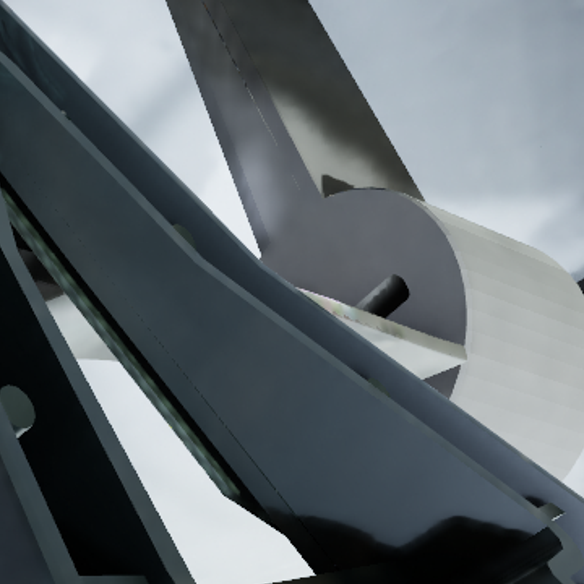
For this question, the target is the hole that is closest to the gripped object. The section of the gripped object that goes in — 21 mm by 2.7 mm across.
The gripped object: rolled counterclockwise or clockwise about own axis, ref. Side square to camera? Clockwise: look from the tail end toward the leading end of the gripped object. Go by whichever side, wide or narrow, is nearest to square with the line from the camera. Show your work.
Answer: Across its leading end, its midline runs from (395, 374) to (398, 392)
Square to the camera, that would run from (399, 374) to (393, 392)
So it's rolled about 34° counterclockwise
Answer: Counterclockwise

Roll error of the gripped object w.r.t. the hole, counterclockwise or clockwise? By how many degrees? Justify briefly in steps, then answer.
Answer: Across its leading end, its midline runs from (395, 374) to (398, 392)
Matched to the hole, that would run from (393, 376) to (399, 391)
So it's rolled about 16° clockwise
Answer: 16 degrees clockwise

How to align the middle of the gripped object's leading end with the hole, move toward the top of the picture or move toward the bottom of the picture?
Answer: Up

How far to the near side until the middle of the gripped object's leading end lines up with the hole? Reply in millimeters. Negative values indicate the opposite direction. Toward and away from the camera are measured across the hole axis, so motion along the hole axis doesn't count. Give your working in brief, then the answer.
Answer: Leading end at (396, 383), hole at (340, 338)
Gap along the axis ≈ 0.8 mm
Pushed straight in, it lands at (400, 384)
Its miss has a component of 71.5 px to the near side
Scale that way ≈ 6.4 px/mm
Offset = 71.5 / 6.4 = 11.2 mm
Answer: -11.2

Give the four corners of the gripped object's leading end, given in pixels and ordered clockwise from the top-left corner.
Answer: (328, 403), (465, 344), (468, 361), (331, 420)

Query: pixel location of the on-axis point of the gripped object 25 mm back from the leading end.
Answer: (248, 335)

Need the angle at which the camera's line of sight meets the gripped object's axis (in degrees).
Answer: 41

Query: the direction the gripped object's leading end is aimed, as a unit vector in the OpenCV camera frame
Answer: [0.73, 0.30, 0.62]

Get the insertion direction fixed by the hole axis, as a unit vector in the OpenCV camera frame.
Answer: [0.73, 0.28, 0.62]

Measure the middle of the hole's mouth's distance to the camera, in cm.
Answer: 20.8 cm

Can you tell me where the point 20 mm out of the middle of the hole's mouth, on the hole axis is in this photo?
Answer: (225, 301)

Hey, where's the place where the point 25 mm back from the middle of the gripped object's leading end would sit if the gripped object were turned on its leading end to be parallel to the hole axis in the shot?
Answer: (247, 338)

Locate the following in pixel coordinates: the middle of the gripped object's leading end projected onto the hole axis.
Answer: (335, 336)
